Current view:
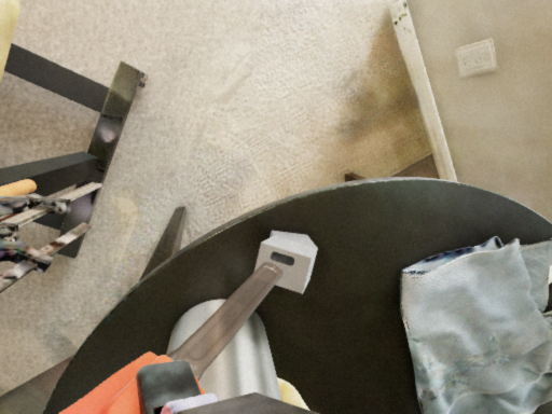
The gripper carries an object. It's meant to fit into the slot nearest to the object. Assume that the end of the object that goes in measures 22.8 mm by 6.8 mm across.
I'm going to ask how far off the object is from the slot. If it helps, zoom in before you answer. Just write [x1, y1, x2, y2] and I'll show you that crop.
[220, 240, 330, 350]
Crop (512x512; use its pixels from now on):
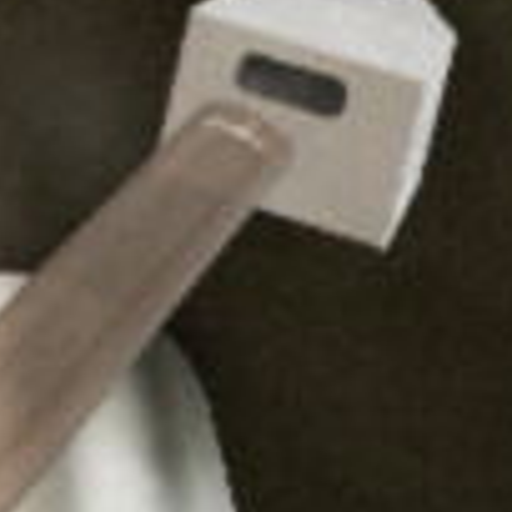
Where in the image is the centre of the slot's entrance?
(290, 85)
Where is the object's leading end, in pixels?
(256, 126)
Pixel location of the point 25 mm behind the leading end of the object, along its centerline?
(225, 159)
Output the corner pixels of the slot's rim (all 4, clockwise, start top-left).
(241, 48), (351, 82), (340, 122), (232, 88)
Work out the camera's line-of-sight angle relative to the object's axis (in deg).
21.3
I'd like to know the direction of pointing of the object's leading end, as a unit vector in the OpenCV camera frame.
[0.25, -0.07, 0.97]
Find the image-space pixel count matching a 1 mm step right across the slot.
4.4
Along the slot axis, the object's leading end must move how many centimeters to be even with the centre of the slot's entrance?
Hard to tell at this size: about 0 to 2.2 cm. A closer look would settle it.
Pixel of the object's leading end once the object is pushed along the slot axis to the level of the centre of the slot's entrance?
(258, 124)
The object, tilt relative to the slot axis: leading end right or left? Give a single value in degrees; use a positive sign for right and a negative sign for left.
-0.6
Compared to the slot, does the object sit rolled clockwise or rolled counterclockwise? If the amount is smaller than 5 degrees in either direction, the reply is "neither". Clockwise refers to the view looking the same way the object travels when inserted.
clockwise
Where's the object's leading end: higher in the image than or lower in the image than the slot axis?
lower
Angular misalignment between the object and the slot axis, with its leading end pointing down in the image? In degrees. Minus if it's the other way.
-1.1
